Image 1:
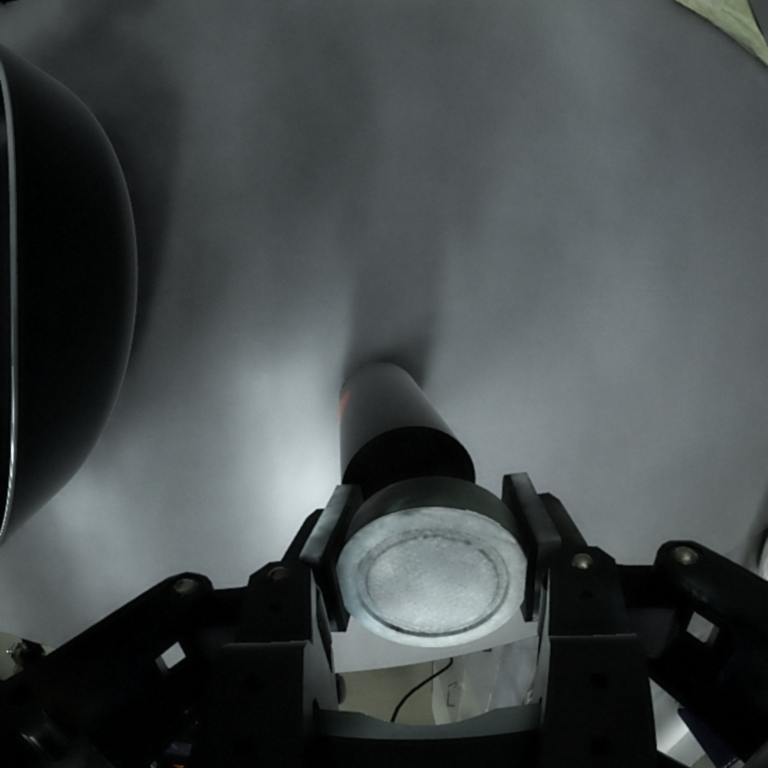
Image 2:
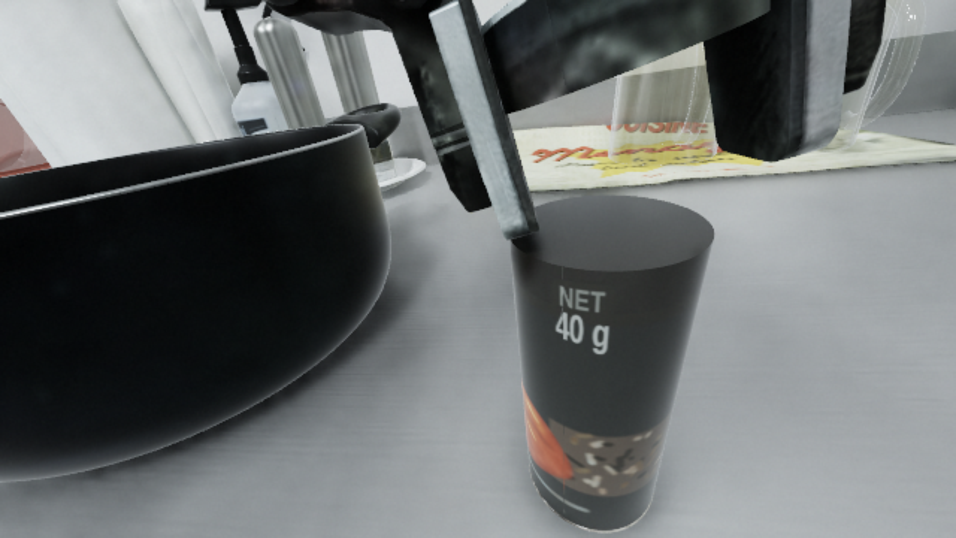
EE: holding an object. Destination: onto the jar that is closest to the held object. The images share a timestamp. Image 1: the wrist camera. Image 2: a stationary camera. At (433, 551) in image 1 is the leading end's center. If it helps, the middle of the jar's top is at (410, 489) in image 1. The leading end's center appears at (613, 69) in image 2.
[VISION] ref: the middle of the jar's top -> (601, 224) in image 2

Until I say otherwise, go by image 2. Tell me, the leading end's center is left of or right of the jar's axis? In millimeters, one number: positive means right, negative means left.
0.4
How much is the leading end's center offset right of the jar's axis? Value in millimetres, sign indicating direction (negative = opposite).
0.4
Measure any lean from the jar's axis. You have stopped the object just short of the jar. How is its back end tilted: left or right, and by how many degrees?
Left, 14°
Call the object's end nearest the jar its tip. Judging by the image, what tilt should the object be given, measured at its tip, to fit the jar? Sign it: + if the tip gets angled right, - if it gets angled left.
-14°
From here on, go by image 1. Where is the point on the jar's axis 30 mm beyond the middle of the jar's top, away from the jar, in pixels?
(432, 553)
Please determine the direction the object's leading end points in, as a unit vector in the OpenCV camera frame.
[0.12, -0.25, 0.96]
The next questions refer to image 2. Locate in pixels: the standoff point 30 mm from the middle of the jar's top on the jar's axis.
(611, 61)
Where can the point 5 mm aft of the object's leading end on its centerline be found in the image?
(608, 36)
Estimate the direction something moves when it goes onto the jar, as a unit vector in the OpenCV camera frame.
[0.13, 0.87, 0.48]
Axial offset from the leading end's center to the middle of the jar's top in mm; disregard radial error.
28.8 mm
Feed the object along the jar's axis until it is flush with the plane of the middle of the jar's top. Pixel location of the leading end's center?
(603, 225)
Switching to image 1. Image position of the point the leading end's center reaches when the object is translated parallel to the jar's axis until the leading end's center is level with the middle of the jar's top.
(411, 491)
